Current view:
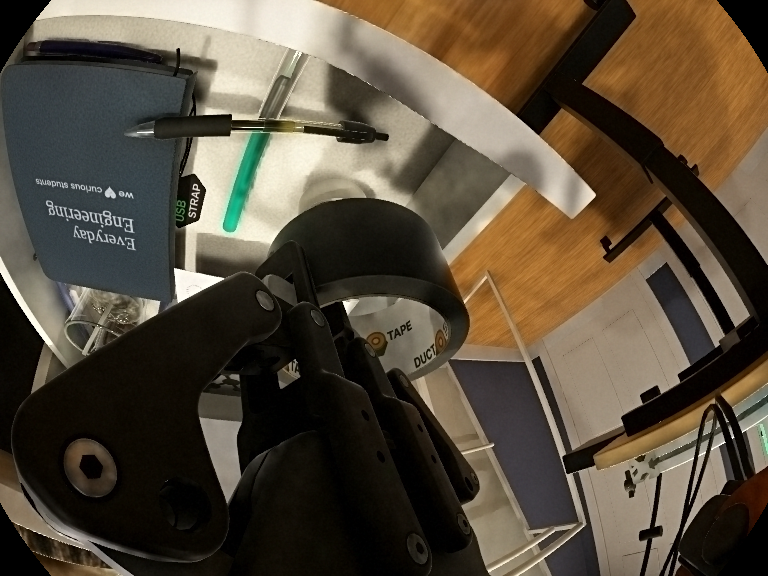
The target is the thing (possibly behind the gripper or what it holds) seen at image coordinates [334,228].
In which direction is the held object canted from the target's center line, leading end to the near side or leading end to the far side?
Far side
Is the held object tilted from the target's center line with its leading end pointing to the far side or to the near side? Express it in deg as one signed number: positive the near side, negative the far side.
-4
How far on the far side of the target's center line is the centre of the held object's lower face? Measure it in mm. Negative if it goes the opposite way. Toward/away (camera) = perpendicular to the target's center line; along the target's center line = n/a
-3
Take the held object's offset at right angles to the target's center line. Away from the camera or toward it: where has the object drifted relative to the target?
Toward it
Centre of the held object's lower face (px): [354, 273]
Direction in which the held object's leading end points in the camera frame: [-0.15, -0.75, 0.64]
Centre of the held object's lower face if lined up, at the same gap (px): [339, 278]
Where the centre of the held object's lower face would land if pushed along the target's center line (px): [347, 224]
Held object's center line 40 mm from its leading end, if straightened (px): [364, 338]
